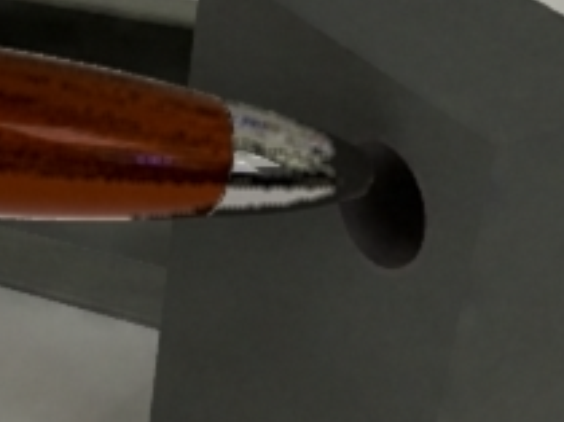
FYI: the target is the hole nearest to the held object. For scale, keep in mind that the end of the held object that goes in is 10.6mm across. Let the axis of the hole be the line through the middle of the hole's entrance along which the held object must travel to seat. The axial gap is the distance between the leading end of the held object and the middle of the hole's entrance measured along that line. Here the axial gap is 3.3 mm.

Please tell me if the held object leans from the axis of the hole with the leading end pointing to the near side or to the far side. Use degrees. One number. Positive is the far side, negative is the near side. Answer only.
-5.8
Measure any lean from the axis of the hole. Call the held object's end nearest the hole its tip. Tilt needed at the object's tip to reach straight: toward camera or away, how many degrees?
Away, 5.8°
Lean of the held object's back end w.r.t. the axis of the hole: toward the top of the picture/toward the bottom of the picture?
Up
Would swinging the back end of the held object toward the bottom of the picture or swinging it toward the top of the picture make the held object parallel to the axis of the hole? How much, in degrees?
Down, 19.8°
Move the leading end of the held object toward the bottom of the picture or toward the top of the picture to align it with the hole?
Down
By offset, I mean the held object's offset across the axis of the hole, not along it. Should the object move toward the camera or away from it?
away
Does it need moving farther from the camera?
Yes.
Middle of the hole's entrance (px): [380, 205]
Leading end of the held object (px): [365, 174]
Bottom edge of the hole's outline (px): [400, 268]
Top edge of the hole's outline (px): [360, 141]
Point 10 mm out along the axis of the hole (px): [293, 232]
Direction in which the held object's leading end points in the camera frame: [0.87, 0.09, 0.49]
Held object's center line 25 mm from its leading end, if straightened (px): [123, 246]
